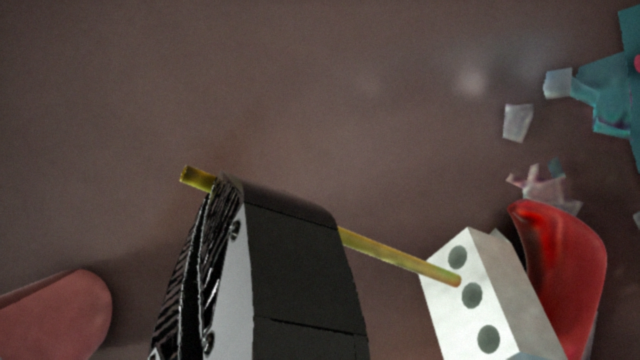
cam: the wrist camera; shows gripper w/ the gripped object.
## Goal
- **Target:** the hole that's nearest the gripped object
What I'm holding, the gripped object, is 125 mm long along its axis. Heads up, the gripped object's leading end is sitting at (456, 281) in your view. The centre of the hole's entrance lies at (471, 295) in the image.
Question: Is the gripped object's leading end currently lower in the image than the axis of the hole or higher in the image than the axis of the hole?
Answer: higher
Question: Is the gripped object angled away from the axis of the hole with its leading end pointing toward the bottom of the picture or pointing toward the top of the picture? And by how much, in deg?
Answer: down, 3 deg
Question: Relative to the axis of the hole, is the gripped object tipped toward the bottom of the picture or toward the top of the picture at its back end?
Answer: up
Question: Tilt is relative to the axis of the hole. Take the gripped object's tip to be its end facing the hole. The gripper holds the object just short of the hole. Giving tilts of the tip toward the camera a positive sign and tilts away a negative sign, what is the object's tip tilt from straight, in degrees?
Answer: +2°
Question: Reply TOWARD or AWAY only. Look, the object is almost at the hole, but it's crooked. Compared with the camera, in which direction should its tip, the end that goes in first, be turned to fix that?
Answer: AWAY
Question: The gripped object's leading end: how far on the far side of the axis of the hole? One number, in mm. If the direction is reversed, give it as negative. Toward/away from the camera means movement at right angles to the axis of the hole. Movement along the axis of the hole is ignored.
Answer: +2.4
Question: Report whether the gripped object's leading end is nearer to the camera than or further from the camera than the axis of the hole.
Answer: further
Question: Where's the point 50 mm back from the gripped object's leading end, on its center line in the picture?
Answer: (365, 244)
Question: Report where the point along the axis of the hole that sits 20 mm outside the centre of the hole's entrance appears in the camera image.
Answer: (438, 285)
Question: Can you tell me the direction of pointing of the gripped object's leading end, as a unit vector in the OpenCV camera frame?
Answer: [0.84, 0.37, 0.40]
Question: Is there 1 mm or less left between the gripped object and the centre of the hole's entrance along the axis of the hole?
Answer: no
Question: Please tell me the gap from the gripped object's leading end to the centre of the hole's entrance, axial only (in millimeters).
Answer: 8.5 mm
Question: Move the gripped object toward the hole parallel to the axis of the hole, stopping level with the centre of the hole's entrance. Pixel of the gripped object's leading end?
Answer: (470, 285)
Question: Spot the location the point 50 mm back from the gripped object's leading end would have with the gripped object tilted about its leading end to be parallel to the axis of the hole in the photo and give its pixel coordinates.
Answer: (365, 252)
